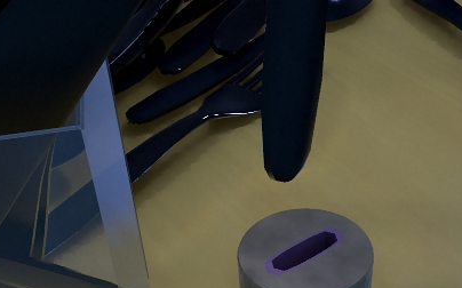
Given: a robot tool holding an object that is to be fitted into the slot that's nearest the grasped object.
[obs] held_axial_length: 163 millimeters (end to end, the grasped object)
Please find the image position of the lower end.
(286, 176)
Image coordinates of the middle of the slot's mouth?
(304, 250)
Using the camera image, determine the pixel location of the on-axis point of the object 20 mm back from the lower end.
(290, 90)
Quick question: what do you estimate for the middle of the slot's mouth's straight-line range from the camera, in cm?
16.6 cm
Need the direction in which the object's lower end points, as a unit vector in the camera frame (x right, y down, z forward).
[0.04, 0.68, 0.73]
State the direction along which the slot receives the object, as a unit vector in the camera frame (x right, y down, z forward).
[0.08, 0.72, 0.69]
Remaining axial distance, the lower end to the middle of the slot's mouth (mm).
15.7 mm
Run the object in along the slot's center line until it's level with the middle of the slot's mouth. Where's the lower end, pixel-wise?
(287, 237)
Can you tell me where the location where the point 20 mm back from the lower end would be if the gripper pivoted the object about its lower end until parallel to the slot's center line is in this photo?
(285, 86)
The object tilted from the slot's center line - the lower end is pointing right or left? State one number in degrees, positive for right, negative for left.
-2
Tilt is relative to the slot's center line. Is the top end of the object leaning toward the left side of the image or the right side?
Right side
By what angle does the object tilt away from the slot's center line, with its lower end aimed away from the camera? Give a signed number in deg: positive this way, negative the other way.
4
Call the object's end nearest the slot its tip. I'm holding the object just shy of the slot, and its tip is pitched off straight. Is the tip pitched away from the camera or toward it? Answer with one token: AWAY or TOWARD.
AWAY
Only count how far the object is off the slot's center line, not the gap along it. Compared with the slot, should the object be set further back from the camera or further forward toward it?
Further forward
